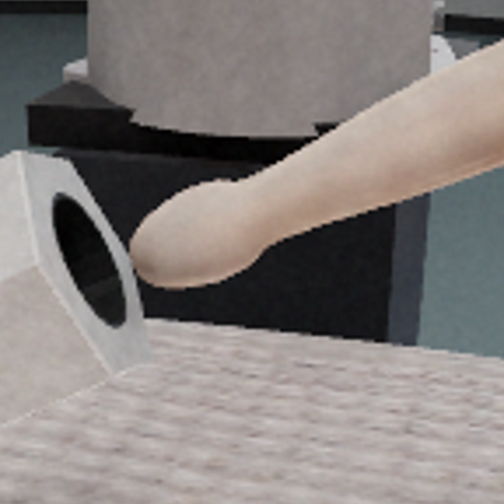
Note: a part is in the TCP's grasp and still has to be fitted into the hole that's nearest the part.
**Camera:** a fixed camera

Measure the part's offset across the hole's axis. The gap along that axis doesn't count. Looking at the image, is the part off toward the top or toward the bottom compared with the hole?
It's off toward the bottom of the image.
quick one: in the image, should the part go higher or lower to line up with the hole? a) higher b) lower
a
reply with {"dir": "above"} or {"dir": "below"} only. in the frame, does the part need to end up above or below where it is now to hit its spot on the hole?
{"dir": "above"}
